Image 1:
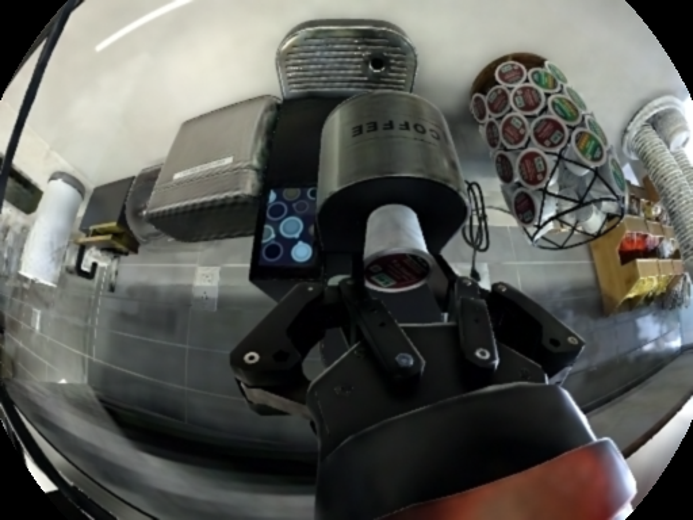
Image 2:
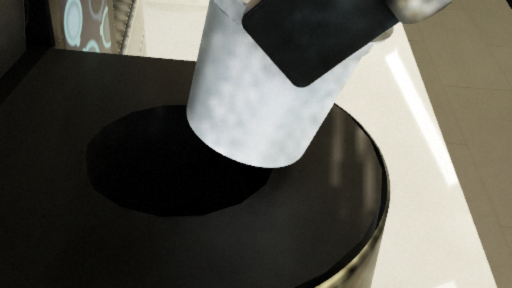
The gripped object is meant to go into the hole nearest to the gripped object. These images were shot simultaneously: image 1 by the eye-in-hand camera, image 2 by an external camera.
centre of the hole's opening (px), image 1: (391, 222)
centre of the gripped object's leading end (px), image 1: (392, 220)
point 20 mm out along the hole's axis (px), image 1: (393, 245)
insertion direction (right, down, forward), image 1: [0.00, -0.94, 0.34]
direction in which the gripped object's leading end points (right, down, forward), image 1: [0.04, -0.82, 0.58]
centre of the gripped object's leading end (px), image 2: (244, 131)
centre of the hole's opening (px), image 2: (181, 154)
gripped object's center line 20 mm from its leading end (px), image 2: (267, 73)
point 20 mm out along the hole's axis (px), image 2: (179, 95)
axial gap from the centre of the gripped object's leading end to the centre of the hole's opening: 7.8 mm
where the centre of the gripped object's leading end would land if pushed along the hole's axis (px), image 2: (243, 153)
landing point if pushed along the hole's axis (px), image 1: (391, 211)
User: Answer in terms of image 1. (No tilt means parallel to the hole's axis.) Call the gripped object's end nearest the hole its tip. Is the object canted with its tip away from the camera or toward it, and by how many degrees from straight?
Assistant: Tip away from the camera, 15.8°
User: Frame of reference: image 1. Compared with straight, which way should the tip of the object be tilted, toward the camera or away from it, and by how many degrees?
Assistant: Toward the camera, 15.8°
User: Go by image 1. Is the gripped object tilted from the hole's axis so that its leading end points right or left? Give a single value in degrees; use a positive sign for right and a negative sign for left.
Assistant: -1.2
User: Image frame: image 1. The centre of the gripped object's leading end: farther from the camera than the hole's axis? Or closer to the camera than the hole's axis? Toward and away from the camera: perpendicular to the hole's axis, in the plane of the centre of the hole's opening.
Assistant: closer
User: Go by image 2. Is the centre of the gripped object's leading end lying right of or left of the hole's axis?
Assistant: right
